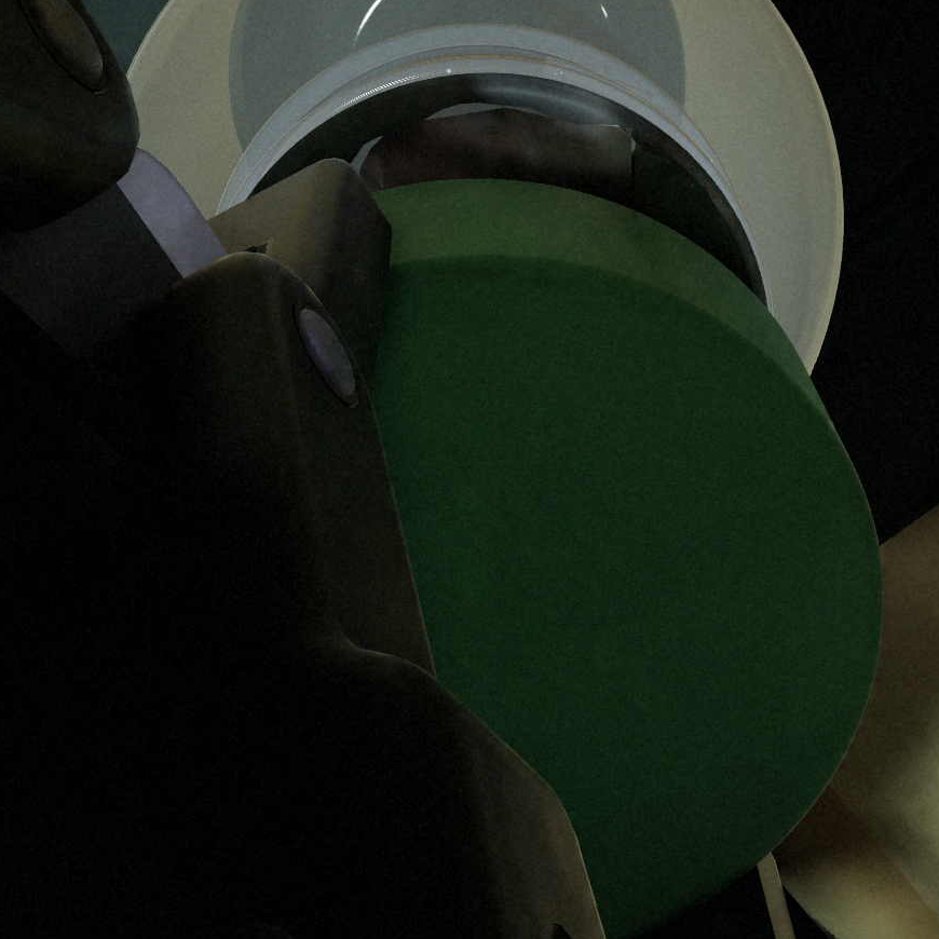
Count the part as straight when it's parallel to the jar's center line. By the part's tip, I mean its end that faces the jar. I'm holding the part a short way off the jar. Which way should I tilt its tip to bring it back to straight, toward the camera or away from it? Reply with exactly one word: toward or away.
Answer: away
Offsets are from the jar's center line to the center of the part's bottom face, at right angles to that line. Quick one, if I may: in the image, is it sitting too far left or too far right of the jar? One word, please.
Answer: left
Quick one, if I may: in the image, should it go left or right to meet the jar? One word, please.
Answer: right
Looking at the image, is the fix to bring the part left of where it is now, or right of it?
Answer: The fix is to bring it right.
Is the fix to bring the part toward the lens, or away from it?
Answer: Toward the lens, 12.7 mm.
